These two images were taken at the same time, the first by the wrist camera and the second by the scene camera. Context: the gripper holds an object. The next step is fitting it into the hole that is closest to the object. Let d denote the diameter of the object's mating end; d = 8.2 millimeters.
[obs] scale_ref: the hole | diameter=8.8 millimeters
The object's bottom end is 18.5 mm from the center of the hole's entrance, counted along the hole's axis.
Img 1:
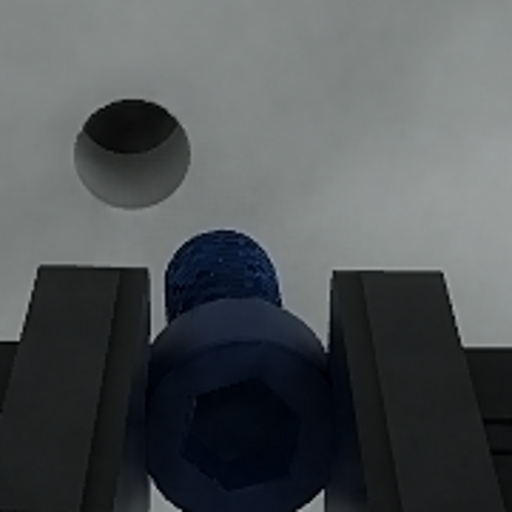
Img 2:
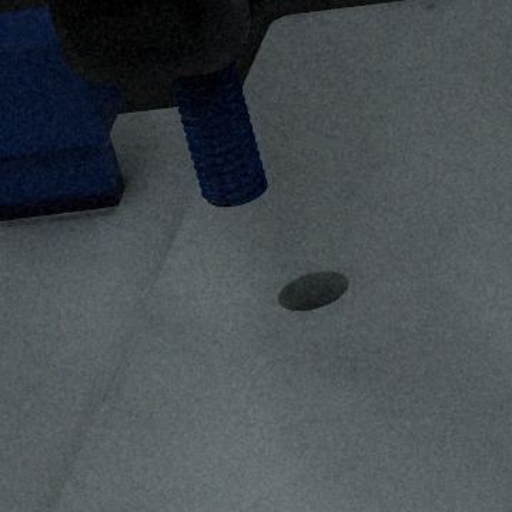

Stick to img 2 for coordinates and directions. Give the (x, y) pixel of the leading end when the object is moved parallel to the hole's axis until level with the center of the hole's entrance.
(273, 319)
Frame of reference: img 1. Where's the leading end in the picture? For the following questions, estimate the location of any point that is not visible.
(220, 283)
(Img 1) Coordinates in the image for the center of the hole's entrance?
(132, 155)
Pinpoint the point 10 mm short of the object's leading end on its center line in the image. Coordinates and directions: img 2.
(215, 119)
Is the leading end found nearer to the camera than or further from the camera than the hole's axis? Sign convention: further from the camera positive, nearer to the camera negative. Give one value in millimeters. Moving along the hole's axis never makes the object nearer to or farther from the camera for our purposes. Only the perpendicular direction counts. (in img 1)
4.4
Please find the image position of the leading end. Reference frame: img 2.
(235, 191)
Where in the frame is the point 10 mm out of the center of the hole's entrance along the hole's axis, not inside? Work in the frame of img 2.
(292, 221)
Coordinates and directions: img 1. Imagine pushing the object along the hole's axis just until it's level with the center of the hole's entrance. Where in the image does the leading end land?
(208, 200)
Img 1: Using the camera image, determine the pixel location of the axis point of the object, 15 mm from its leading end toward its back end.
(231, 361)
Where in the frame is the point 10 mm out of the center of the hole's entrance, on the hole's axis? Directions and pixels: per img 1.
(134, 196)
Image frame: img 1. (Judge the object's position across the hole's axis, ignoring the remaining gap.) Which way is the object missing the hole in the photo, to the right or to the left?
It's missing it to the right.
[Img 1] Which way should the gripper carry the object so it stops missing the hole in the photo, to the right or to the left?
It should carry it to the left.
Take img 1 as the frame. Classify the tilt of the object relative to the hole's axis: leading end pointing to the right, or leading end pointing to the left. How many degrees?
0 degrees
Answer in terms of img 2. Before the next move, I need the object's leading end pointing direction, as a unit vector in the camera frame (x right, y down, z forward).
[0.23, 0.83, 0.51]
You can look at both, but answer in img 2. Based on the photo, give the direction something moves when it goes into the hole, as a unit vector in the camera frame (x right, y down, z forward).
[0.24, 0.83, 0.51]
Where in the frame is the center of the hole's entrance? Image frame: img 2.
(313, 290)
